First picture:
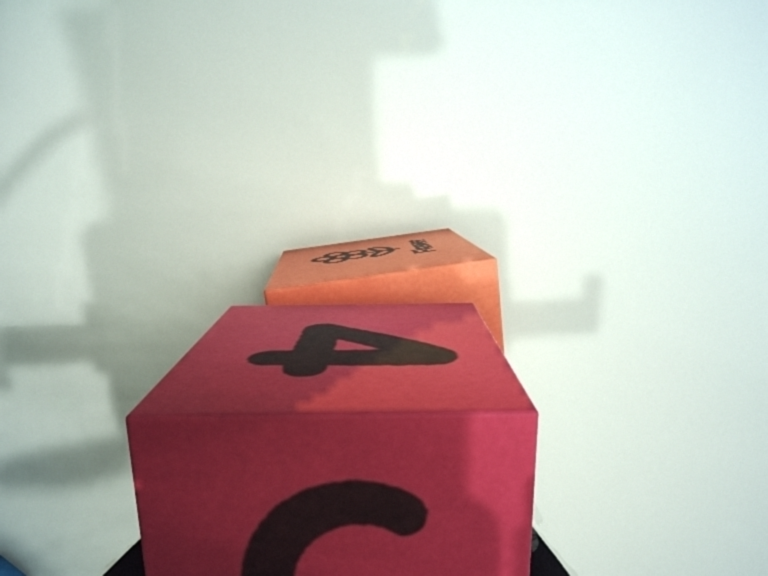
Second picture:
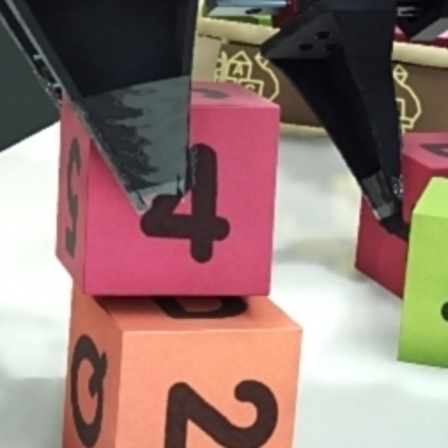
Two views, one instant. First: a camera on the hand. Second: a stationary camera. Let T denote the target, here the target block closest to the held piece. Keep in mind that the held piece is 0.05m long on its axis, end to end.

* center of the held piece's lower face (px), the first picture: (354, 414)
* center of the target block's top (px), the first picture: (395, 381)
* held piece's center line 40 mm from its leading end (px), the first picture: (343, 537)
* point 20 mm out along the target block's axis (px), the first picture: (407, 422)
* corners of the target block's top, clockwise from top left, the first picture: (261, 290), (498, 256), (514, 463), (299, 498)
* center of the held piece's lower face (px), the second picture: (159, 275)
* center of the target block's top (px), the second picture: (184, 300)
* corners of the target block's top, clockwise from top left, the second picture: (71, 274), (241, 271), (305, 327), (122, 332)
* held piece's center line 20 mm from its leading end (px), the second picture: (162, 203)
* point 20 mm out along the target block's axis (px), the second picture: (190, 228)
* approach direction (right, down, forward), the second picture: [-0.05, 0.96, 0.26]
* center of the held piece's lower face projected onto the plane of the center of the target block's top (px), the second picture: (158, 289)
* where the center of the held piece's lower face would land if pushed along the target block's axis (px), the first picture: (354, 407)
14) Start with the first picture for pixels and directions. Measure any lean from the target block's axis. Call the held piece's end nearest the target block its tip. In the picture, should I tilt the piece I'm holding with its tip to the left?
Yes
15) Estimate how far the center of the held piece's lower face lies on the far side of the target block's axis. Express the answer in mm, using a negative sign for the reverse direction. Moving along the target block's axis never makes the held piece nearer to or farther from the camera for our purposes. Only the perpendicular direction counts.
4
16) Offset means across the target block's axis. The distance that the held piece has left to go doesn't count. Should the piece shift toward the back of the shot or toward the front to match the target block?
Toward the front
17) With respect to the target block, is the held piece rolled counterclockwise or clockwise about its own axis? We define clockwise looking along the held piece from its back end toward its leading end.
clockwise
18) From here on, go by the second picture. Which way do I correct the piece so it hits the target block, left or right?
right
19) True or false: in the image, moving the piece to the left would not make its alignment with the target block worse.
False
